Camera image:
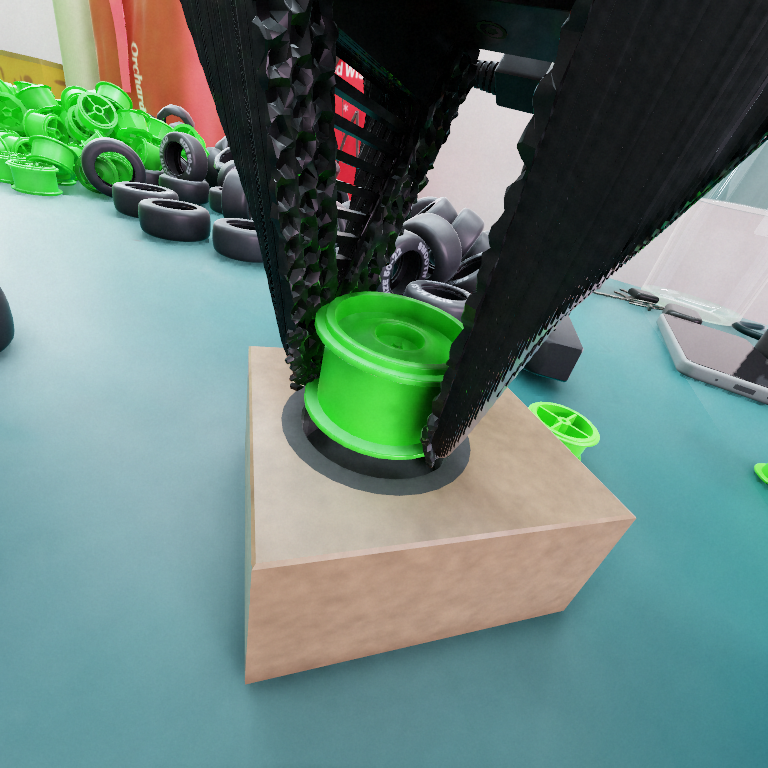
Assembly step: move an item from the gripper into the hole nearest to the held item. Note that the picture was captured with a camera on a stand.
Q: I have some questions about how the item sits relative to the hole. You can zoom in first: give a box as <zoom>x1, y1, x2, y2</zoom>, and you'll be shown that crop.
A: <zoom>280, 240, 570, 530</zoom>
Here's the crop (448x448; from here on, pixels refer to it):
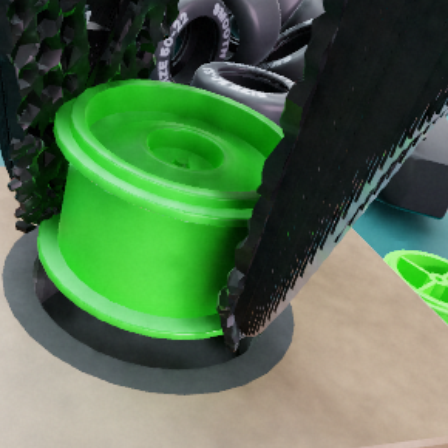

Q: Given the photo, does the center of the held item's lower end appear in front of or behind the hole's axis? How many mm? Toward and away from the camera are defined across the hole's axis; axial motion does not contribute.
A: In front, 0.7 mm

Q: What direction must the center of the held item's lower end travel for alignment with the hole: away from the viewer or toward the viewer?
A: Away

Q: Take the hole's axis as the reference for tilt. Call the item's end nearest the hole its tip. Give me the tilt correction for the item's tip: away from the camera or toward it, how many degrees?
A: Toward the camera, 4°

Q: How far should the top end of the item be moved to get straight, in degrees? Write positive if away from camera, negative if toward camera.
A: +4°

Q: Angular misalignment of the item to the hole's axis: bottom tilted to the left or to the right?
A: Left

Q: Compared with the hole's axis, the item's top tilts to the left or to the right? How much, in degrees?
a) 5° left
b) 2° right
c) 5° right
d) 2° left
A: b

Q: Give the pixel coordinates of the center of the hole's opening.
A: [152, 282]

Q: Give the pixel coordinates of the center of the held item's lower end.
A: [153, 260]

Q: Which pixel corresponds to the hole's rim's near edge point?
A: [132, 363]

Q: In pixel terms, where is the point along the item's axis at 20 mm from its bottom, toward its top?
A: [187, 143]

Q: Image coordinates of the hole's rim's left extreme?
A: [37, 254]

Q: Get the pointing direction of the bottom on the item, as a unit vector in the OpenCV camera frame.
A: [-0.23, 0.80, 0.56]

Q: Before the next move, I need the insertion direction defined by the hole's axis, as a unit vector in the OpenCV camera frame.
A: [-0.21, 0.84, 0.50]

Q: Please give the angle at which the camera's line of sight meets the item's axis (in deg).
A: 53°

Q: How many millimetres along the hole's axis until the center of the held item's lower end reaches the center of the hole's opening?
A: 4.5 mm

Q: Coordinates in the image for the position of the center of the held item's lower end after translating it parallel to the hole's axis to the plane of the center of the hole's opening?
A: [147, 284]
